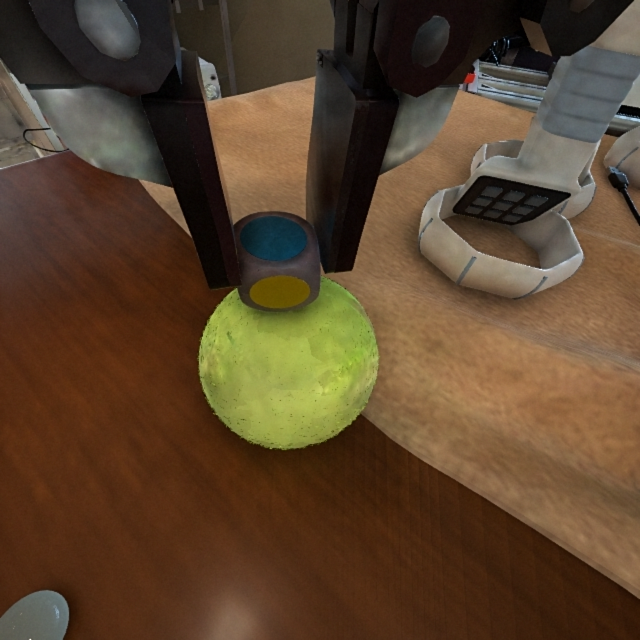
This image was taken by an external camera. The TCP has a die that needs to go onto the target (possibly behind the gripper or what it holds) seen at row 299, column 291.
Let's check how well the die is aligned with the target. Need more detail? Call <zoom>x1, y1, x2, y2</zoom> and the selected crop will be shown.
<zoom>200, 200, 350, 350</zoom>
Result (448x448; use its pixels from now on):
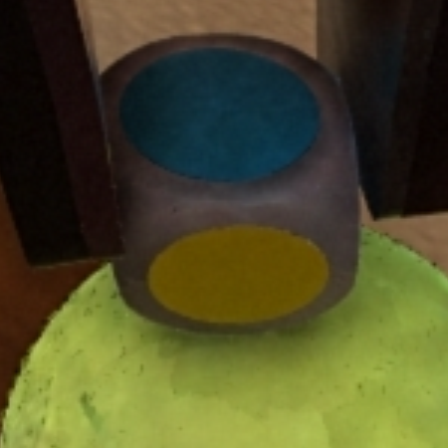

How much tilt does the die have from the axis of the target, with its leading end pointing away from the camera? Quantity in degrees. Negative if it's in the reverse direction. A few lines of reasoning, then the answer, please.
If it were straight, the die would be seen about 44° from end-on
It's seen about 36° from end-on
Its top leans 44 - 36 = 8° towards the camera, so its leading end points away from the camera
Final answer: 8

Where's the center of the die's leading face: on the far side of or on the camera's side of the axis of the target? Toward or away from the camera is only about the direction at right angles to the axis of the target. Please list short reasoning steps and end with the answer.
Leading end at (233, 254), target at (273, 296)
Gap along the axis ≈ 3.1 mm
Pushed straight on, it lands at (234, 276)
Its miss has a component of 20.6 px away from the camera
Scale that way ≈ 7.6 px/mm
Offset = 20.6 / 7.6 = 2.7 mm
Final answer: Far side

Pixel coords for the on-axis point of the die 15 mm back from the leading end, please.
(229, 145)

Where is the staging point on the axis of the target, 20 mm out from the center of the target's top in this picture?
(274, 130)

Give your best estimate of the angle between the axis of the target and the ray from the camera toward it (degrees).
41°

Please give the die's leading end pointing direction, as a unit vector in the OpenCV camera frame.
[-0.10, 0.49, 0.86]

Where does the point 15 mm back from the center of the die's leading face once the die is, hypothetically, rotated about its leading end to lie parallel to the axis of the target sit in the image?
(227, 127)

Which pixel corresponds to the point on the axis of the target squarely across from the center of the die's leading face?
(274, 274)
